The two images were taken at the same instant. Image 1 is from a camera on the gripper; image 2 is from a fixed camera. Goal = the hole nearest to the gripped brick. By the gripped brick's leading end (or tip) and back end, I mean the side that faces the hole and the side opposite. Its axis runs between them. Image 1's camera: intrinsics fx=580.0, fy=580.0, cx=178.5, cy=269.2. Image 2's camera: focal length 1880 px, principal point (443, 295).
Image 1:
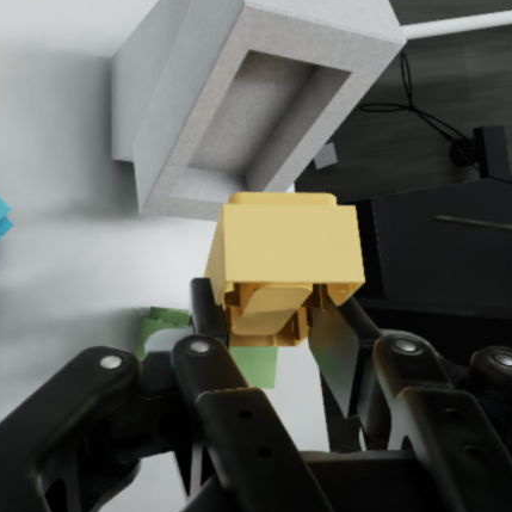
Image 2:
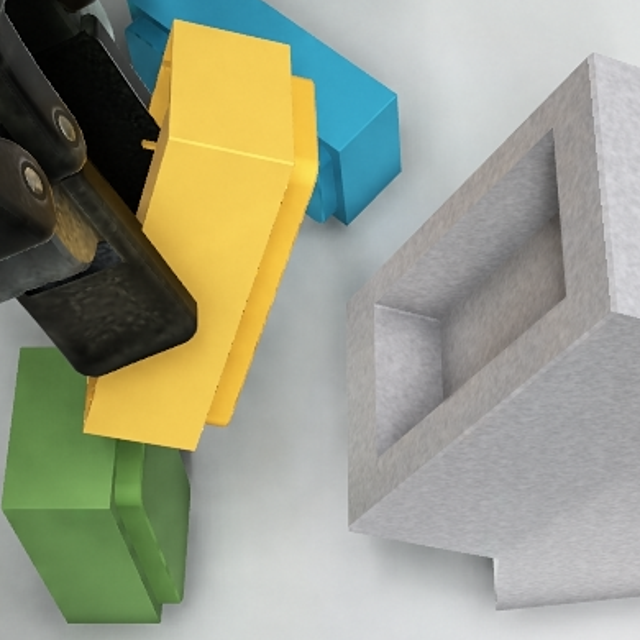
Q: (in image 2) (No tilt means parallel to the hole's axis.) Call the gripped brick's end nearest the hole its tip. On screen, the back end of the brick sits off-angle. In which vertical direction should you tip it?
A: Up

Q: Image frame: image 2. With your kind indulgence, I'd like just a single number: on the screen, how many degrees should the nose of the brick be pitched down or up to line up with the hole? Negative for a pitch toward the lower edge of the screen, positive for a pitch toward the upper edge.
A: -3°

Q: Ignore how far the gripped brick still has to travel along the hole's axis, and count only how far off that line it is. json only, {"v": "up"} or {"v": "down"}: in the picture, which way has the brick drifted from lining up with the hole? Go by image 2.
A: {"v": "down"}

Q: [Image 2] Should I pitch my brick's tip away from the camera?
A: Yes.

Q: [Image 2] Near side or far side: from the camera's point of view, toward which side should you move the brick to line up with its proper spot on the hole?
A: Near side

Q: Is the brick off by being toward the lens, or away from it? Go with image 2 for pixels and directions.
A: Away from the lens, 3.6 mm.
